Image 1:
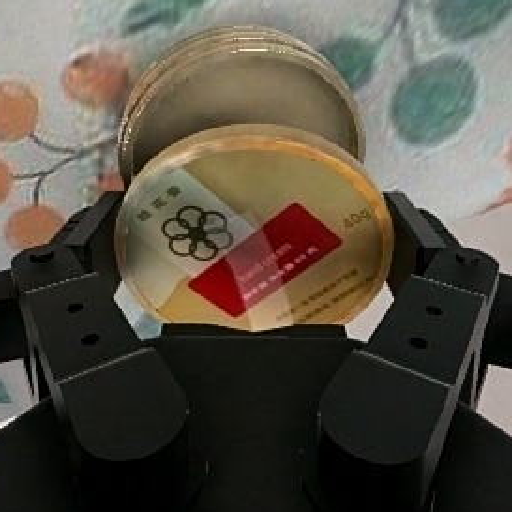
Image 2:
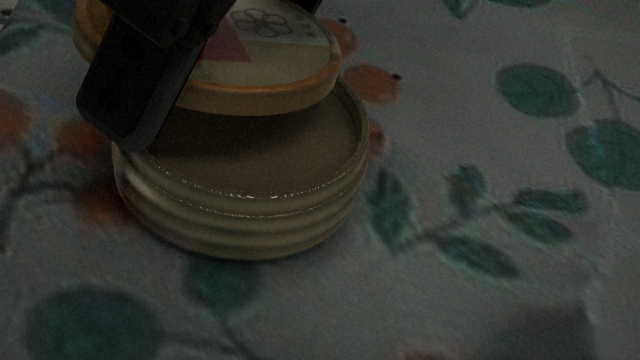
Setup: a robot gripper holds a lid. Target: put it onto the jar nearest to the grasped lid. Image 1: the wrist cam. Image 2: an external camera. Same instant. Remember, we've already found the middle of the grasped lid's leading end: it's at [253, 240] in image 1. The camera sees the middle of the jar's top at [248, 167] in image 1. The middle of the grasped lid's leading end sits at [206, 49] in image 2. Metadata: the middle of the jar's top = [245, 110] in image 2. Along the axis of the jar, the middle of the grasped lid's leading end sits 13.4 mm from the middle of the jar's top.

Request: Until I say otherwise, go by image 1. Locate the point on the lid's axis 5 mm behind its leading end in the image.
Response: [253, 252]
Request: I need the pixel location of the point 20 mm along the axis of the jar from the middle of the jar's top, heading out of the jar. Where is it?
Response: [263, 208]
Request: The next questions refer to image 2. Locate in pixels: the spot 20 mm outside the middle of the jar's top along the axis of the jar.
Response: [254, 54]
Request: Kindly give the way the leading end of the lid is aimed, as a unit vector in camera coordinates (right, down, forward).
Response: [-0.22, 0.84, 0.50]
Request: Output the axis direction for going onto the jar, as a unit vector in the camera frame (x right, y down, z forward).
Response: [-0.16, 0.73, 0.66]
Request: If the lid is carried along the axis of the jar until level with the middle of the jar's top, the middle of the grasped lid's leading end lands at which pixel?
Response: [201, 87]
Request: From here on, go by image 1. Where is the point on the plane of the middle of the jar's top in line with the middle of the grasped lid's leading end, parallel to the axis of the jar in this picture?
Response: [244, 210]
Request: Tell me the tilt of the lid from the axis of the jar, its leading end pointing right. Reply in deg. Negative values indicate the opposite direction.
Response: 11.3
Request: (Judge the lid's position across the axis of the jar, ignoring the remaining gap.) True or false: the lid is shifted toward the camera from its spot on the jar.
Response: False
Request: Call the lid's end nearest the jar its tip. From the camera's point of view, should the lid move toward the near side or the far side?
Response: Toward the near side.
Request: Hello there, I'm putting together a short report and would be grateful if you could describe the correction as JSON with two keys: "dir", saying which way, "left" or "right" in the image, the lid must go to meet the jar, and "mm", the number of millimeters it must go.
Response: {"dir": "right", "mm": 5.2}
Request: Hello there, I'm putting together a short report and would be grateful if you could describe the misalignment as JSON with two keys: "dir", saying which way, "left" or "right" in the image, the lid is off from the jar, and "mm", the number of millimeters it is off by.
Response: {"dir": "left", "mm": 5.2}
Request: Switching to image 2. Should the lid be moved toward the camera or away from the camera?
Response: toward the camera
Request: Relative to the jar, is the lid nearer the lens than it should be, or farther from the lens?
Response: Farther
